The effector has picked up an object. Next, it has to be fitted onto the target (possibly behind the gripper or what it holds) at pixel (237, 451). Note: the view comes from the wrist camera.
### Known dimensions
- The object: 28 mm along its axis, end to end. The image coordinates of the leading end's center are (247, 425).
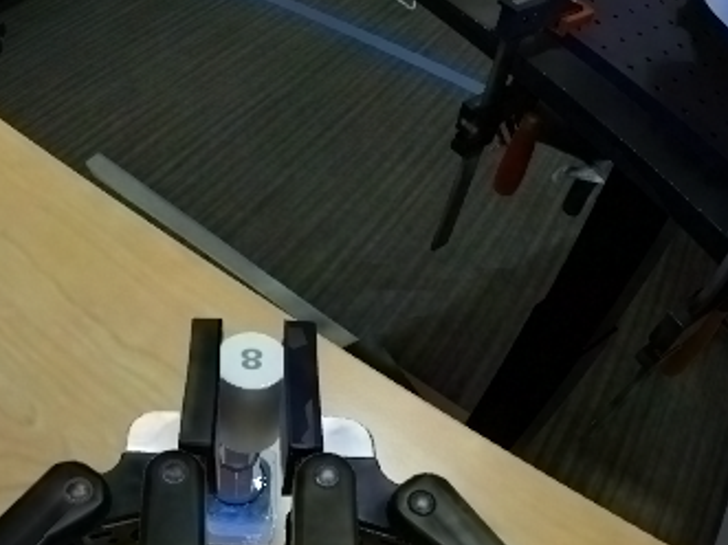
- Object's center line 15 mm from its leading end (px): (249, 391)
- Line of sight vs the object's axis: 33°
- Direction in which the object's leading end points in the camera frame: [-0.03, 0.81, 0.59]
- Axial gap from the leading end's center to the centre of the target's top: 24.0 mm
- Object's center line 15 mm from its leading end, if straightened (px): (249, 400)
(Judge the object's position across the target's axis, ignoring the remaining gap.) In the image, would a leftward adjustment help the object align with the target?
Yes
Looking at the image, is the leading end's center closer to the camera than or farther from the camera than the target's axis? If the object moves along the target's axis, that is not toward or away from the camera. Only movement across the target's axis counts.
Closer
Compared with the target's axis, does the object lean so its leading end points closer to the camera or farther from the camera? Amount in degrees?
10° closer
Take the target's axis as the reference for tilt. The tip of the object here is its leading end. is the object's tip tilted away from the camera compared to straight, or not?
no
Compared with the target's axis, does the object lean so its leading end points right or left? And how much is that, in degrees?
0°
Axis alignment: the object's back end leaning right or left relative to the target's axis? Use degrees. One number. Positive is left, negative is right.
0
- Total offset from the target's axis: 3.2 mm
